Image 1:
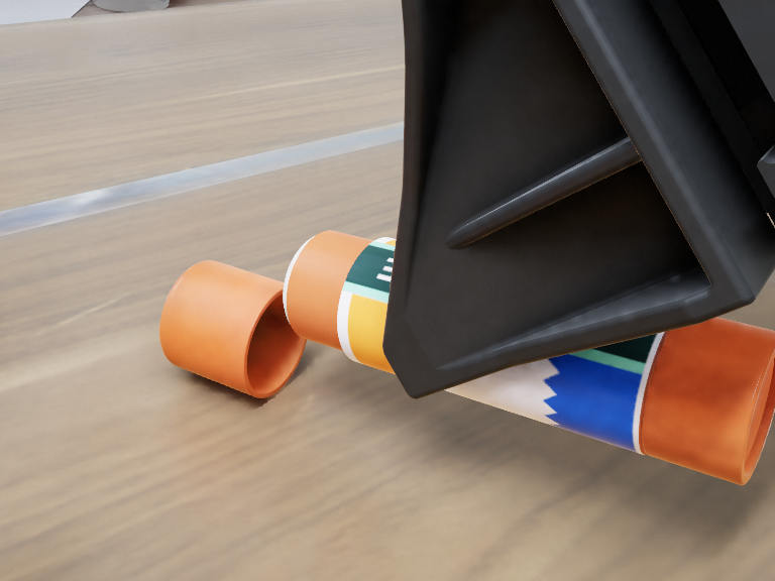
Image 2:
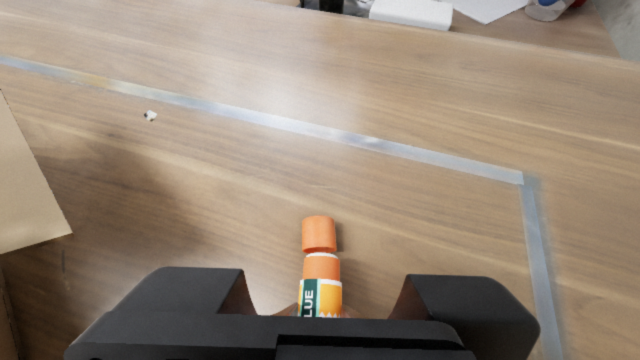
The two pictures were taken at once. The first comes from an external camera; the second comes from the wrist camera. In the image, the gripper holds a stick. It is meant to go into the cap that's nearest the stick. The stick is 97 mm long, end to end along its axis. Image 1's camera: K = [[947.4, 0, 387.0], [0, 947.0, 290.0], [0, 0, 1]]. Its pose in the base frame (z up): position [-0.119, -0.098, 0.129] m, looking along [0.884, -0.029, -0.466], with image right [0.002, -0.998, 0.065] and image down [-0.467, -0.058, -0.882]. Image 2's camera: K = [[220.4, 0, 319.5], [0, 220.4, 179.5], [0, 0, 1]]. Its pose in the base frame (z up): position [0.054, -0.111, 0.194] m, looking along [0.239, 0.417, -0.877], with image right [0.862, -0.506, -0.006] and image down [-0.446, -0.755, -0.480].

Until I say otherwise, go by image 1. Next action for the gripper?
Tilt the stick's tail end 7° away from the camera, pivoting on its leading end. Shift the stick 0.015 m down in the image and 0.008 m away from the camera. Then guide it straight in.
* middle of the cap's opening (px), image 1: (278, 342)
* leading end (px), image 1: (312, 282)
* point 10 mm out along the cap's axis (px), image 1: (315, 355)
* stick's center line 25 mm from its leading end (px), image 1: (407, 309)
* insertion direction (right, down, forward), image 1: [-0.88, -0.27, 0.40]
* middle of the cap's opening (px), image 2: (319, 250)
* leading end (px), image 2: (321, 256)
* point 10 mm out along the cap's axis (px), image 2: (319, 263)
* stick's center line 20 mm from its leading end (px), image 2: (320, 287)
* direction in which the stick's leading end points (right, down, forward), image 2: [0.05, -0.83, 0.55]
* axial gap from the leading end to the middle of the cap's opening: 0.008 m
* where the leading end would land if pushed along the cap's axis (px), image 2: (321, 245)
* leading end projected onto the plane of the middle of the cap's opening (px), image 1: (283, 273)
